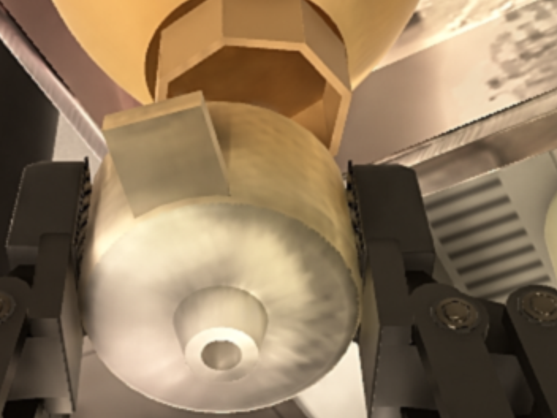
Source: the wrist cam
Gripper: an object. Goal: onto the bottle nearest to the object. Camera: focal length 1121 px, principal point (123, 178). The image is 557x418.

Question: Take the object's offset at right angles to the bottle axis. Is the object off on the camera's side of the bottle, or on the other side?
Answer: the other side
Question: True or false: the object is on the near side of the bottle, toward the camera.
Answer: False
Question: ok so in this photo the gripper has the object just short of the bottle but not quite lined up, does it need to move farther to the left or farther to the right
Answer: farther to the right
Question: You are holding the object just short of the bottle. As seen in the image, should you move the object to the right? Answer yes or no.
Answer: Yes
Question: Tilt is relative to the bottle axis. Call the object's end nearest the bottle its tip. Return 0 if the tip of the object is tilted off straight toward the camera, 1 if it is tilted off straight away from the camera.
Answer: 1
